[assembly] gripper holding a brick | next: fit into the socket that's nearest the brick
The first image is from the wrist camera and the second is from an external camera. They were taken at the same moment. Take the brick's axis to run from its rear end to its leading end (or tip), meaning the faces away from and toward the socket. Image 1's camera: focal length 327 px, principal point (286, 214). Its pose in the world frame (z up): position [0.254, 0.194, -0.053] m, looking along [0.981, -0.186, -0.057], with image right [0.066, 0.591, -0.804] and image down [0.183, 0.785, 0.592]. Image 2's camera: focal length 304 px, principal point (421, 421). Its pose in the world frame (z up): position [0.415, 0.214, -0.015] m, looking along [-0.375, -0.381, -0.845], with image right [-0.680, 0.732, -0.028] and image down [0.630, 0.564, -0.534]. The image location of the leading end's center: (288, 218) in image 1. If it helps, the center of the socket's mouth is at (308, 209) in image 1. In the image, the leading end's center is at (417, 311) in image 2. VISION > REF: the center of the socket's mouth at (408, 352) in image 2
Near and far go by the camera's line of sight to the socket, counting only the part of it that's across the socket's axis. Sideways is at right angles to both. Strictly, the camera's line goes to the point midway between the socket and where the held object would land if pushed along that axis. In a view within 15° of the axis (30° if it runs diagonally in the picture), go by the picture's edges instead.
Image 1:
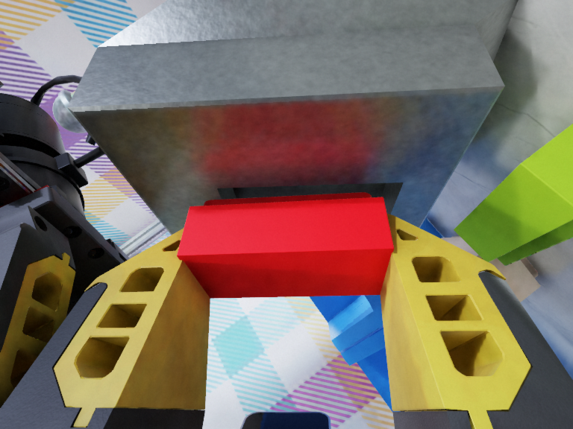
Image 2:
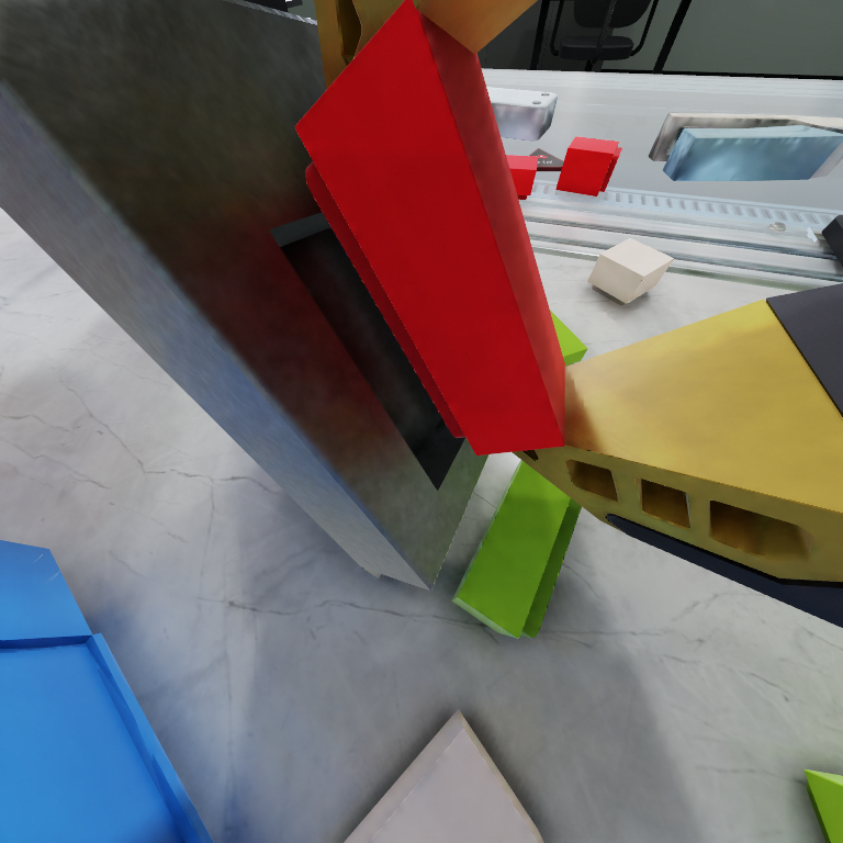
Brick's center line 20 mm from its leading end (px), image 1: (287, 266)
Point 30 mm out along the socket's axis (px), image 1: (311, 284)
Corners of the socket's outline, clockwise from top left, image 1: (216, 188), (403, 182), (385, 227), (235, 230)
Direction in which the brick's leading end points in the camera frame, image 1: [0.02, -0.79, 0.61]
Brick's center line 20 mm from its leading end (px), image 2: (503, 274)
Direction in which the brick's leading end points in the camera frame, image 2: [-0.82, 0.16, 0.54]
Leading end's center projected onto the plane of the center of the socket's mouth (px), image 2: (399, 318)
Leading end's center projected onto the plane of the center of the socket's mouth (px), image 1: (288, 206)

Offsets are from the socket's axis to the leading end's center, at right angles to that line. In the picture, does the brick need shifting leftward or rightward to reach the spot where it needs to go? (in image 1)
It needs shifting rightward.

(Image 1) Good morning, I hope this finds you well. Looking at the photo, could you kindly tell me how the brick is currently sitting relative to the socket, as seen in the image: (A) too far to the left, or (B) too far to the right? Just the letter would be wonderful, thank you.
A

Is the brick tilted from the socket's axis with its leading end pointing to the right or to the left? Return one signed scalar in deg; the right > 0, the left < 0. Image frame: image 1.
1

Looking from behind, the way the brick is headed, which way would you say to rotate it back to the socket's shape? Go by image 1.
Clockwise.

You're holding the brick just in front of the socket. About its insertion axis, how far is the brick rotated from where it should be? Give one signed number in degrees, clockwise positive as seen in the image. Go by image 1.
-2°

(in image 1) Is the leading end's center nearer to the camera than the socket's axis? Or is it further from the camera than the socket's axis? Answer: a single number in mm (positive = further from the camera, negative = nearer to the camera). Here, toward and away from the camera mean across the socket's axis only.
-2.7

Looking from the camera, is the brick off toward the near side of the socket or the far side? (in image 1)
Near side

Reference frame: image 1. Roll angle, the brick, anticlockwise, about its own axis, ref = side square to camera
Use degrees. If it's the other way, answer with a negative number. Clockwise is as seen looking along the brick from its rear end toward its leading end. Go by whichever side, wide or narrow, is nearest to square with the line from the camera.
6

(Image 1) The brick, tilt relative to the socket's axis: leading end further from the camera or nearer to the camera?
Further

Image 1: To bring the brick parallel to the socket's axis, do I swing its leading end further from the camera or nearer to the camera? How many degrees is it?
Nearer, 7°

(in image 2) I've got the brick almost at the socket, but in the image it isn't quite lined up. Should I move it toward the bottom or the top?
bottom

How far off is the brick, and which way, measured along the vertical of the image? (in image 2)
8.1 mm toward the top

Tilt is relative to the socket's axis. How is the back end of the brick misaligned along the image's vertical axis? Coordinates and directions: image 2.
Tilted up
